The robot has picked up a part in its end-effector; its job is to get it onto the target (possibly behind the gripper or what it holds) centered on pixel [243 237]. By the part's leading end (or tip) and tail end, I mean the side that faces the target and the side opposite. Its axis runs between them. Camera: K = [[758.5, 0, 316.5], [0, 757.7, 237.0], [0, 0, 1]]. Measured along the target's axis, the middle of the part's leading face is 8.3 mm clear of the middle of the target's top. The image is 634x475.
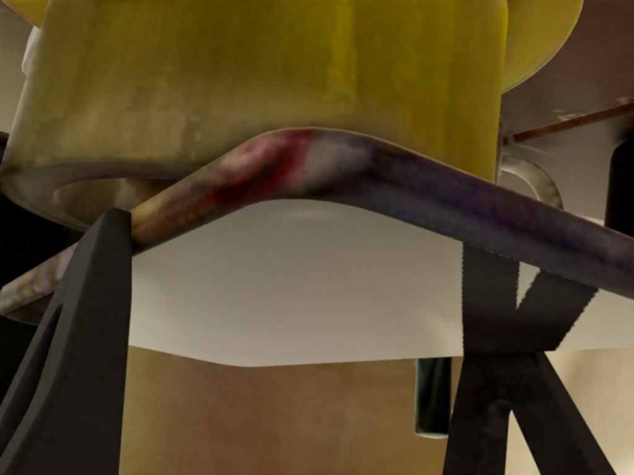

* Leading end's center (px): (264, 287)
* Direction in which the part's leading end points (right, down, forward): [0.14, -0.95, 0.29]
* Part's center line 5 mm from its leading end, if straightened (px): (260, 311)
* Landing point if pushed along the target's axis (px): (271, 247)
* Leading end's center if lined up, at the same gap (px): (236, 278)
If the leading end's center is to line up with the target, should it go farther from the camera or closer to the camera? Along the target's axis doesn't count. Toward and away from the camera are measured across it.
Closer
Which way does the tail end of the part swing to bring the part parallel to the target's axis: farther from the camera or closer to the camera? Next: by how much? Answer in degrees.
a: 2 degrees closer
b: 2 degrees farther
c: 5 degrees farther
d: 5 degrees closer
c
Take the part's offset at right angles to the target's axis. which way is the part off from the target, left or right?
right
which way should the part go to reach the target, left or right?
left
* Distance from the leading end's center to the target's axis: 8.2 mm
